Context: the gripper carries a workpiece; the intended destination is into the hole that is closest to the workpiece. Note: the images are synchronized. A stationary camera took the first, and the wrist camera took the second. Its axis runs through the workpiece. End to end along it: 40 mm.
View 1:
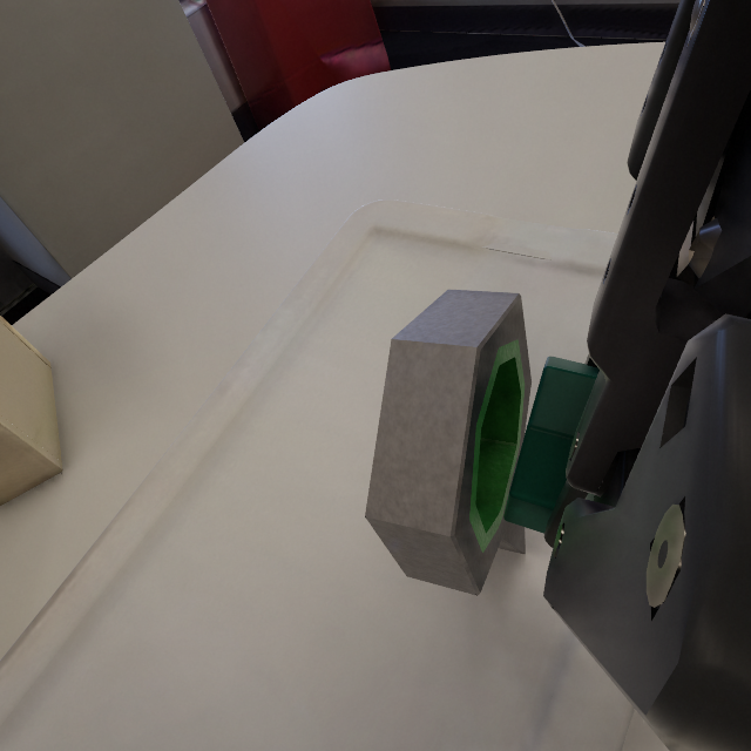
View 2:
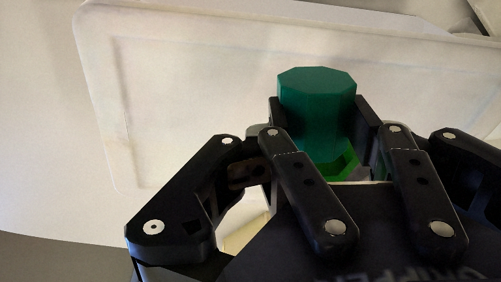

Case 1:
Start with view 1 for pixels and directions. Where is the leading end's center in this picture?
[524, 435]

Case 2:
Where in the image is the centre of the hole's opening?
[501, 442]

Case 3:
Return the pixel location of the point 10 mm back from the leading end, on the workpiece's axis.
[567, 447]

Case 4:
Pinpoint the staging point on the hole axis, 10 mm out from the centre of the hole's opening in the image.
[544, 449]

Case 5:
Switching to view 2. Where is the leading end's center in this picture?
[310, 144]

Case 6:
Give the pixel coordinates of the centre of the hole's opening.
[315, 150]

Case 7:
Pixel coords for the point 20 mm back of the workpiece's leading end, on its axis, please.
[312, 113]

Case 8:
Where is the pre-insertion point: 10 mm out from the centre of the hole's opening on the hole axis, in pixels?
[317, 138]

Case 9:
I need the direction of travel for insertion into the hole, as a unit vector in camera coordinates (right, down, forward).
[0.06, 0.71, 0.70]

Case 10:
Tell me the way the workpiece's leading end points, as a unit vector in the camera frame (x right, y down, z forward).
[0.03, 0.84, 0.55]

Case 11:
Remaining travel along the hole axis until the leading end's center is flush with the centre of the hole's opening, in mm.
5 mm

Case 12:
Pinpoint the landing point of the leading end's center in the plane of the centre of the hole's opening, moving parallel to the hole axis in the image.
[309, 149]

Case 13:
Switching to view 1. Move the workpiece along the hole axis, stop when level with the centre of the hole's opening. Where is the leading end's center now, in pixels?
[504, 432]

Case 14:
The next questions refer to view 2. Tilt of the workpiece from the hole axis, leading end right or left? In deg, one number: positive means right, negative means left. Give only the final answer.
1

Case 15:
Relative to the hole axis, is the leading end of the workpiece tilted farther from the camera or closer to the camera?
Closer

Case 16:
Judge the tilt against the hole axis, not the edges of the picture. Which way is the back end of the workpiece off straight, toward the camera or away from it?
Away from the camera, by 11°.

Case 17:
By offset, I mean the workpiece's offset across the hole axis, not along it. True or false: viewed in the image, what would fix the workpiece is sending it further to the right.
True

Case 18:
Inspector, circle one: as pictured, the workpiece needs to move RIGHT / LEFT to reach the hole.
Right

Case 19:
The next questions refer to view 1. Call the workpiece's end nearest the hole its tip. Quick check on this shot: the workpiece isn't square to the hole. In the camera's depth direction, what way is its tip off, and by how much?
Toward the camera, 9°
